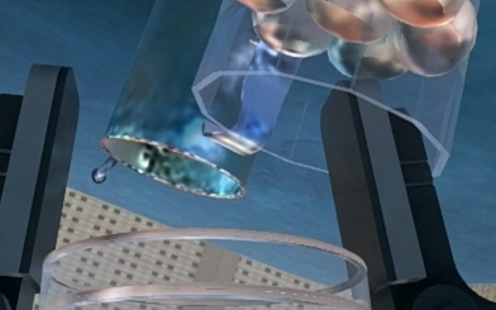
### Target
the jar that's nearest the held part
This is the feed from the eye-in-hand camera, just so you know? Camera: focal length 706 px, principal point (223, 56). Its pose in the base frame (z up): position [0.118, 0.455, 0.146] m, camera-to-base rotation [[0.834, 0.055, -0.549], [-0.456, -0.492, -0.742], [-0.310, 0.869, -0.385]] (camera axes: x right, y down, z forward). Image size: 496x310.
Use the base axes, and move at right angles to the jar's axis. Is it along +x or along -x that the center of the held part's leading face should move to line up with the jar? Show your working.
Move right ≈ 11.5 mm, along [0.87, -0.49, 0.00]
Move farther from the camera ≈ -0.4 mm, along [-0.49, -0.87, 0.00]
x: 11.5 × 0.87 + -0.4 × -0.49 = 10.2 mm
So: +x
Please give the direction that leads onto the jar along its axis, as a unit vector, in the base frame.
[0.00, 0.00, -1.00]
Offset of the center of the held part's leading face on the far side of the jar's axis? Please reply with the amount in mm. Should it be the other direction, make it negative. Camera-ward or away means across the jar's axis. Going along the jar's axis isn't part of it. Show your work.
Leading end at (205, 270), jar at (315, 132)
Gap along the axis ≈ 30.0 mm
Pushed straight on, it lands at (256, 114)
Its miss has a component of 0.6 px farther from the camera
Scale that way ≈ 1.74 px/mm
Offset = 0.6 / 1.74 = 0.3 mm
So: +0.3
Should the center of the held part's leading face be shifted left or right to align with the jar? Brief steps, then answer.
Leading end at (205, 270), jar at (315, 132)
Gap along the axis ≈ 30.0 mm
Pushed straight on, it lands at (256, 114)
Its miss has a component of 61.7 px left
Scale that way ≈ 5.34 px/mm
Offset = 61.7 / 5.34 = 11.6 mm
So: right
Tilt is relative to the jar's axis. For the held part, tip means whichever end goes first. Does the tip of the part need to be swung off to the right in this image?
Yes.
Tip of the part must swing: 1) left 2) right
2
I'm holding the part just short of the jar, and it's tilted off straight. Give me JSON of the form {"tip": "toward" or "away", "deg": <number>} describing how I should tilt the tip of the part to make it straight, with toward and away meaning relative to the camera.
{"tip": "toward", "deg": 6}
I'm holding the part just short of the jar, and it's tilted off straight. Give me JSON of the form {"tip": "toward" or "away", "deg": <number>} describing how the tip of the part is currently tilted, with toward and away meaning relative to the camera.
{"tip": "away", "deg": 6}
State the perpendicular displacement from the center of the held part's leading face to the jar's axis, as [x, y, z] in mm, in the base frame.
[10.2, -5.4, 0.0]
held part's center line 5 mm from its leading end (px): (204, 300)
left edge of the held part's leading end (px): (45, 267)
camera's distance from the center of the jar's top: 13.4 cm
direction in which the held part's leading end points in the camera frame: [0.01, -0.87, 0.49]
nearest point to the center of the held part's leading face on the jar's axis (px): (269, 292)
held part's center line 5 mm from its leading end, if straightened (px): (196, 299)
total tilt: 18 degrees
